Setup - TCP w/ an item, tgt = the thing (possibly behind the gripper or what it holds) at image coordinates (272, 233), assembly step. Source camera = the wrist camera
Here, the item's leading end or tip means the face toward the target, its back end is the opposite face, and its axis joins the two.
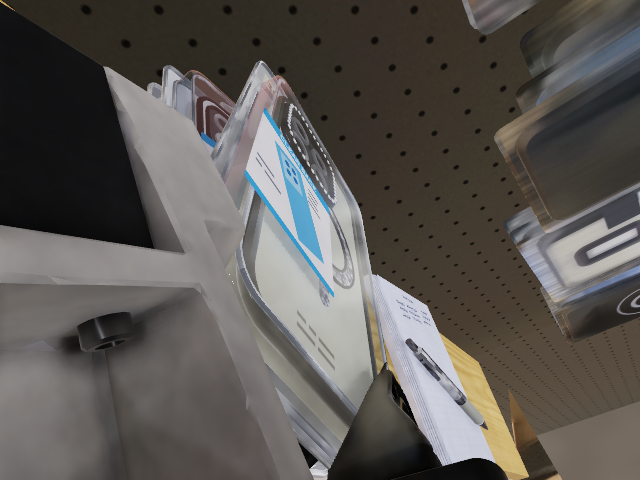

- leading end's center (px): (301, 217)
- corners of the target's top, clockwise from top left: (191, 61), (301, 162), (374, 452), (194, 422)
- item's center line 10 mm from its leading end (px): (321, 208)
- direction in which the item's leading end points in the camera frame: [-0.87, 0.41, 0.27]
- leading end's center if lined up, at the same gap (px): (299, 215)
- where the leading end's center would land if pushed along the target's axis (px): (273, 235)
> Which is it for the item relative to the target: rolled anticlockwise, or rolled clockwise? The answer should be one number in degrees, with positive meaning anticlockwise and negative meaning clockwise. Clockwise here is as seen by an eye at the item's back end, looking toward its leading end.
-19.3
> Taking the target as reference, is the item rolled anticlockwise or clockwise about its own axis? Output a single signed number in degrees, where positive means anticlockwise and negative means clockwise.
-19.3
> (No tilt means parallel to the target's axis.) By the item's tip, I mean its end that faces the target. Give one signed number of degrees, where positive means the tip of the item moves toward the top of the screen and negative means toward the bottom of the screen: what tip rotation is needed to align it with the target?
-6.7
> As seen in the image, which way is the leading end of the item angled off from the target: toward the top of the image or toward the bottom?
top
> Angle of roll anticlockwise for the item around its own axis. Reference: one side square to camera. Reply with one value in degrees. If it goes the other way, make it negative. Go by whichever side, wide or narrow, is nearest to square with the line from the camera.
27.3
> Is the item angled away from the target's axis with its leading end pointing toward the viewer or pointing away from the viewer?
toward
